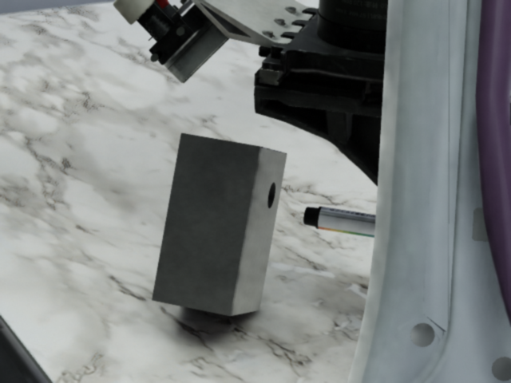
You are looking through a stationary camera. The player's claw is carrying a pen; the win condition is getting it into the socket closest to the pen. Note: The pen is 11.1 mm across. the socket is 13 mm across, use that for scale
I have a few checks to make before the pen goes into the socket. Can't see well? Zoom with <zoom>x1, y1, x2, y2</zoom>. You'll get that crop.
<zoom>230, 140, 380, 290</zoom>
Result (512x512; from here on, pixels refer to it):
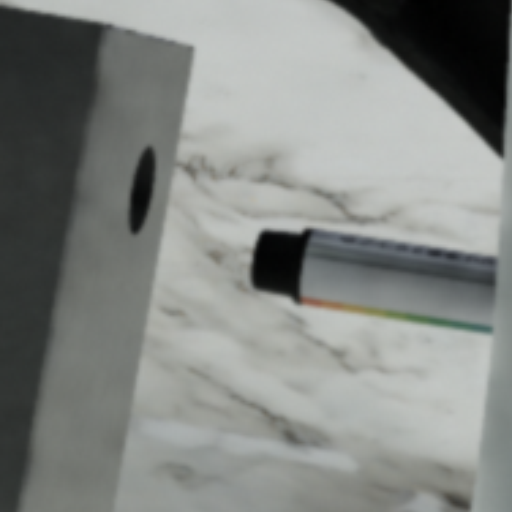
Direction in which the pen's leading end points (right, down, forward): [-0.96, -0.15, 0.25]
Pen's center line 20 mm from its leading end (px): (395, 280)
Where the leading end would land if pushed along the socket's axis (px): (128, 235)
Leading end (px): (258, 259)
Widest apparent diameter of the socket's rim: 90 px
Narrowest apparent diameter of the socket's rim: 21 px
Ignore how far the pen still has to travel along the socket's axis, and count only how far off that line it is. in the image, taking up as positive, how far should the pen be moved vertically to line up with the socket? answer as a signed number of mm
+6.8 mm
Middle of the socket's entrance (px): (142, 190)
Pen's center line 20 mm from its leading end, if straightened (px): (394, 284)
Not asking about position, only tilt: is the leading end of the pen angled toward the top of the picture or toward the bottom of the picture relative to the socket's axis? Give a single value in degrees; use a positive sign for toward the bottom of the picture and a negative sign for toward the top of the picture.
1
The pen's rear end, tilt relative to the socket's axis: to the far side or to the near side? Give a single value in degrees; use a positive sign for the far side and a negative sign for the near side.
0
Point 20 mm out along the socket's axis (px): (276, 214)
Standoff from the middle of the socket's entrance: 19.2 mm
